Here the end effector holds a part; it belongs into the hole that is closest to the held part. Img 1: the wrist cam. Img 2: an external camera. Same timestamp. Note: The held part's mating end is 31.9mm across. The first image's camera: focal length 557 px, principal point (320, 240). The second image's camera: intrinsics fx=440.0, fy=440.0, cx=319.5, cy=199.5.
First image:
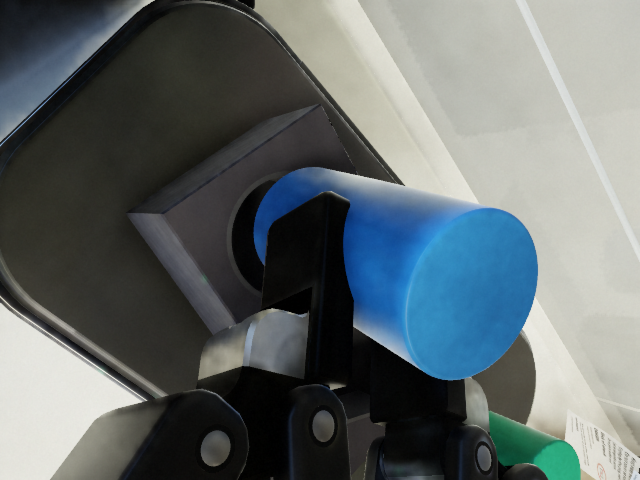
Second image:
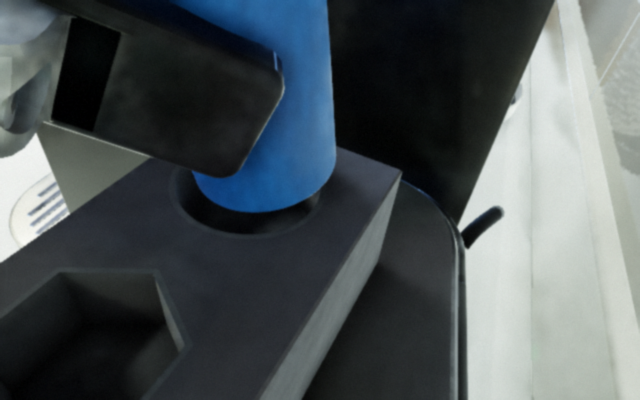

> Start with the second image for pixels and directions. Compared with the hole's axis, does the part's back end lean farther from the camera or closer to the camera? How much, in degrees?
closer, 3°
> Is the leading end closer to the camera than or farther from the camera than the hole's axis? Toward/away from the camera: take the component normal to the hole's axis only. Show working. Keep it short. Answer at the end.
The second image: leading end at (266, 161), hole at (249, 181)
The first image: leading end at (308, 225), hole at (289, 237)
Let g be the gap along the axis, d the offset away from the second image's camera, and s the offset to the right in the second image
s ≈ 3.8 mm
In the second image it looks 4.3 mm out along the axis: 0.76 g + 0.65 d - 0.02 s = 4.3
In the first image it looks 4.6 mm out along the axis: 0.48 g - 0.84 d + 0.24 s = 4.6
Solving: g = 6.4 mm, d = -0.7 mm
Final answer: closer
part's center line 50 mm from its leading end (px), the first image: (435, 283)
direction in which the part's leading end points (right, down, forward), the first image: [-0.49, -0.24, 0.84]
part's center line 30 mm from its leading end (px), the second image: (234, 31)
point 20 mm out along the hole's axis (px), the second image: (247, 106)
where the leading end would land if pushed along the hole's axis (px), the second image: (265, 183)
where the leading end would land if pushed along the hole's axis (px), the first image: (296, 225)
